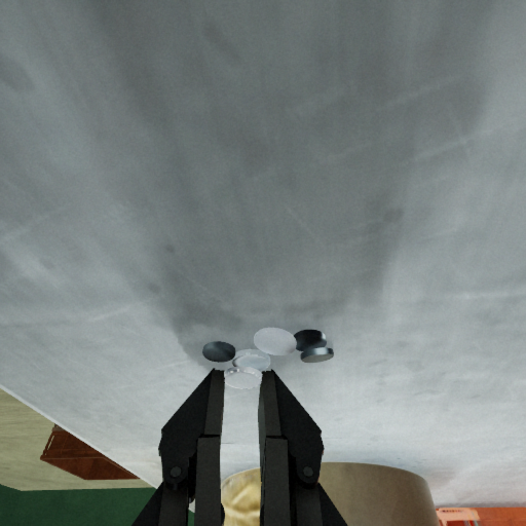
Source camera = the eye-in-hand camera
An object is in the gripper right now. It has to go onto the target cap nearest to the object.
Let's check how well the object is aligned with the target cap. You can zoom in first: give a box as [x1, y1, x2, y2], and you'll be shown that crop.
[180, 300, 290, 410]
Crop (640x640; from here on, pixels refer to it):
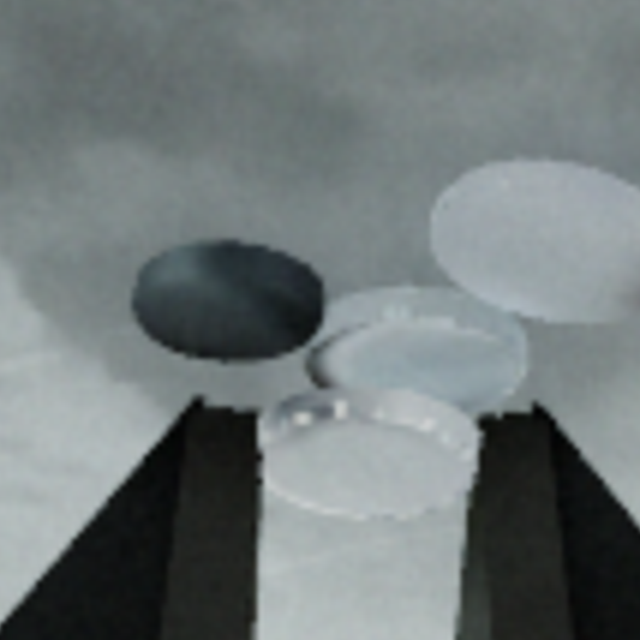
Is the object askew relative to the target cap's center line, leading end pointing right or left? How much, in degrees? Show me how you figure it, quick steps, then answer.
Leading end at (368,440)
10 mm back along its center line: (360,559)
If it were straight, that would be at (362,559)
The difference has a component of 2.0 px left
At about 12.5 px/mm, that's 2.0 / 12.5 = 0.2 mm
Its rear end leans asin(0.2 / 10) = 1° that way, so its leading end points right
Answer: right, 1°
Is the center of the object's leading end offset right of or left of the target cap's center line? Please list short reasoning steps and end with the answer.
Leading end at (368,440), target cap at (414,373)
Gap along the axis ≈ 5.3 mm
Pushed straight on, it lands at (372,381)
Its miss has a component of 42.4 px left
Scale that way ≈ 11.74 px/mm
Offset = 42.4 / 11.74 = 3.6 mm
Answer: left
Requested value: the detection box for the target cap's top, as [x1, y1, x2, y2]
[300, 316, 527, 425]
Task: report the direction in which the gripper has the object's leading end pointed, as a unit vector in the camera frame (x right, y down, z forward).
[0.03, -0.71, 0.70]
